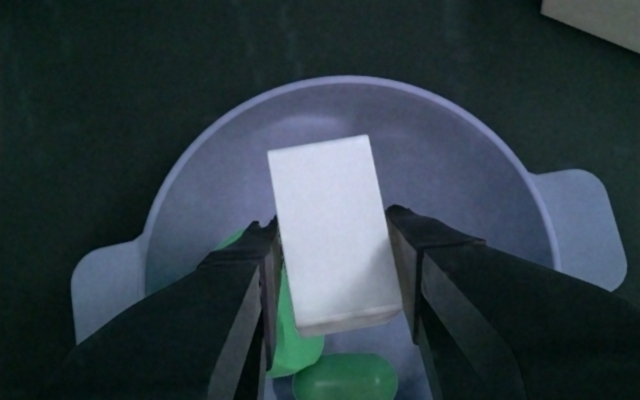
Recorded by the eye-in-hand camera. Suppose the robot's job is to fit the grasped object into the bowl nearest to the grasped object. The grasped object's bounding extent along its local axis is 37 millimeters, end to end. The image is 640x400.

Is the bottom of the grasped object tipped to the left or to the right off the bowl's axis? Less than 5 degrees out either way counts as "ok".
ok

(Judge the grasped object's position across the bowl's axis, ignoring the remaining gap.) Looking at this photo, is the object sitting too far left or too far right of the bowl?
It's sitting too far left.

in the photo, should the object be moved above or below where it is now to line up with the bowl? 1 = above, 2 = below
1

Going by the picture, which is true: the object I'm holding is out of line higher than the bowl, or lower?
lower

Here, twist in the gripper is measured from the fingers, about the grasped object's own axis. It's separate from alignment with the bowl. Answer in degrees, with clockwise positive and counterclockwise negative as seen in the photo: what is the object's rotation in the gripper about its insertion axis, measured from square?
-6.5°

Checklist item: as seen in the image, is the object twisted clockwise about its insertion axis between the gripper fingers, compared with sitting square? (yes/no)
No
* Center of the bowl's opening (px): (350, 269)
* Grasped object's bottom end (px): (330, 258)
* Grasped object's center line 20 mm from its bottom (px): (331, 242)

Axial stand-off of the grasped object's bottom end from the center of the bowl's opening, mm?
Can't tell exactly when looking along the axis: about 12 to 32 mm. A side view would settle it.
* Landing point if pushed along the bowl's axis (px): (328, 271)
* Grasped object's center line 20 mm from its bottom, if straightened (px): (332, 242)
